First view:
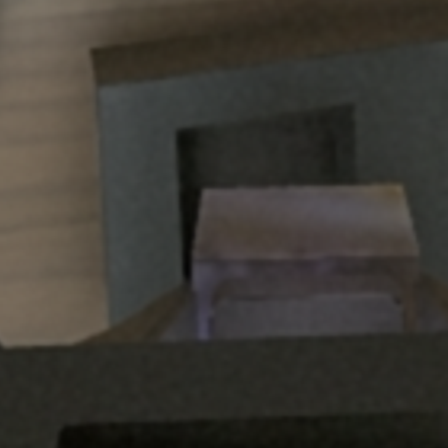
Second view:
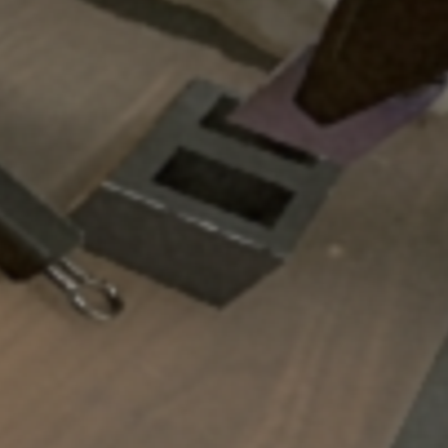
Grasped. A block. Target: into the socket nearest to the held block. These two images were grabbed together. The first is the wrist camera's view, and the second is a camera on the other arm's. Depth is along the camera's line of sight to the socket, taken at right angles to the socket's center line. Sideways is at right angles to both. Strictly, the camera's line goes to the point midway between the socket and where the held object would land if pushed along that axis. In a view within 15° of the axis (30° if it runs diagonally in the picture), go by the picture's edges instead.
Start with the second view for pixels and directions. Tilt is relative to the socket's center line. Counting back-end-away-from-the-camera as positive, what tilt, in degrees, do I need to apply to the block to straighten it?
13.6 degrees

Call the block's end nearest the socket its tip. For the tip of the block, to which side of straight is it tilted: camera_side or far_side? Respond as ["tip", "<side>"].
["tip", "far_side"]
